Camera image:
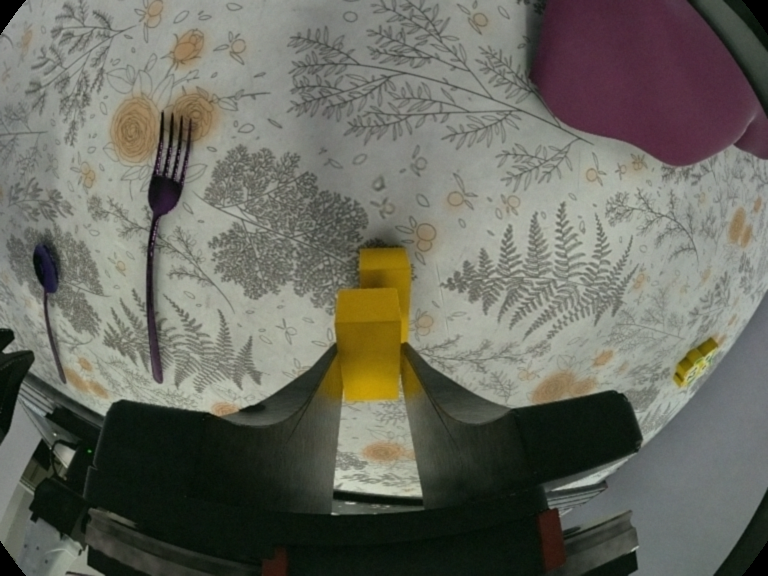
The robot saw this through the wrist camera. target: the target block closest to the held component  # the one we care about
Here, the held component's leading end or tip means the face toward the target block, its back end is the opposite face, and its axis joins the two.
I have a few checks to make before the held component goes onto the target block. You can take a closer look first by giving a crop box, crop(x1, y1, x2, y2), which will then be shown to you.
crop(280, 230, 470, 420)
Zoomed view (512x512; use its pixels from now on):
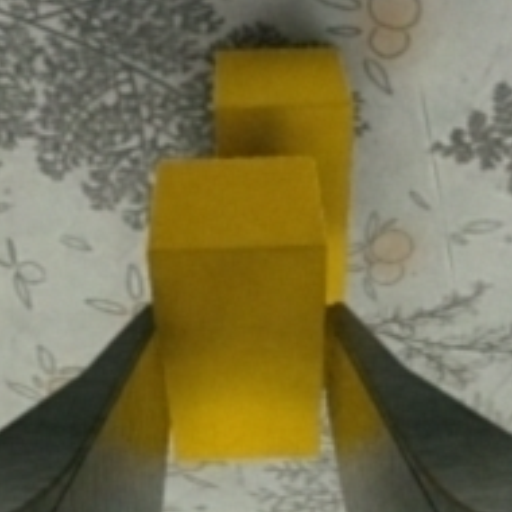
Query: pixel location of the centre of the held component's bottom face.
[240, 271]
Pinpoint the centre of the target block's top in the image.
[285, 219]
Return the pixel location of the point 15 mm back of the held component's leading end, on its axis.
[241, 328]
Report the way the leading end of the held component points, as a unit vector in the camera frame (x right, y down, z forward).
[-0.05, -0.53, 0.84]
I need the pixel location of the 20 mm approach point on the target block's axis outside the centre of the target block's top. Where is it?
[291, 285]
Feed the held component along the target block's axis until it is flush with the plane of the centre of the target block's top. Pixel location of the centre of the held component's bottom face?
[239, 235]
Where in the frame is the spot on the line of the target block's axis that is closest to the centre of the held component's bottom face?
[288, 255]
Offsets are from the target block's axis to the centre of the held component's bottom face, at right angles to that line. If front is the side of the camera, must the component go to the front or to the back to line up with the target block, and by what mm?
To the front, 3.2 mm.
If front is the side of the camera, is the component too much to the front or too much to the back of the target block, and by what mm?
Too much to the back, 3.2 mm.
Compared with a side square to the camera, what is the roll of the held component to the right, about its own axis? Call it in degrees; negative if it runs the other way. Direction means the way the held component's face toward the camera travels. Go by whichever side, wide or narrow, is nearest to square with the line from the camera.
-1
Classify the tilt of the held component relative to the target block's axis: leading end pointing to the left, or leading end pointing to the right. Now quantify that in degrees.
0°
